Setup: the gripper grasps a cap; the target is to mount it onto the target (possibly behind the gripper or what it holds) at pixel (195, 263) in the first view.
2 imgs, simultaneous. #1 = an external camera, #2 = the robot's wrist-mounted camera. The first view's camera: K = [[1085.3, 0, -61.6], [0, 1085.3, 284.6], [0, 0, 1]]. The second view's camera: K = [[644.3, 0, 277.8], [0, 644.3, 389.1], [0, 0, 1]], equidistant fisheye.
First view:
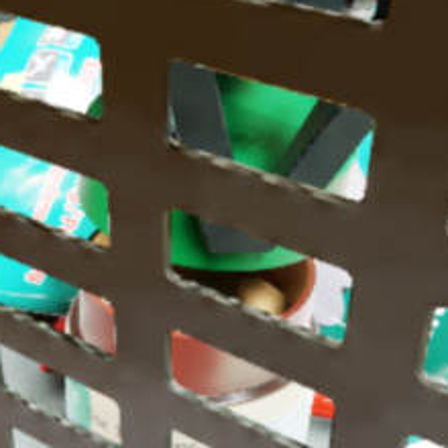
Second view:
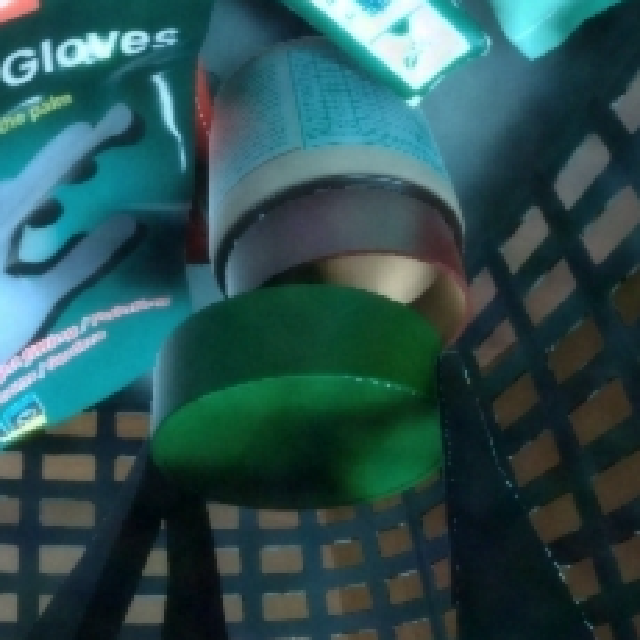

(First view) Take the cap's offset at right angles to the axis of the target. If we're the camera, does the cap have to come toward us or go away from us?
toward us
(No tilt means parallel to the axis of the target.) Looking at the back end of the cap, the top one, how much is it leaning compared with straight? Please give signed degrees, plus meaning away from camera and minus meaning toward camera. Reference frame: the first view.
+2.6°
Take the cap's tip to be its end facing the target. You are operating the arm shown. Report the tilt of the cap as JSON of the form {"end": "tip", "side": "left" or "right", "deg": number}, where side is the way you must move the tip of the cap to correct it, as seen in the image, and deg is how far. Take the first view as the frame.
{"end": "tip", "side": "right", "deg": 3.9}
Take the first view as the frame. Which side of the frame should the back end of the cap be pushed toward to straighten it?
Left
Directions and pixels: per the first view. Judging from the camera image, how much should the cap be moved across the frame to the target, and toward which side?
1.8 mm toward the left
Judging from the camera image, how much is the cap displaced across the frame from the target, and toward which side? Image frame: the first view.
1.8 mm toward the right
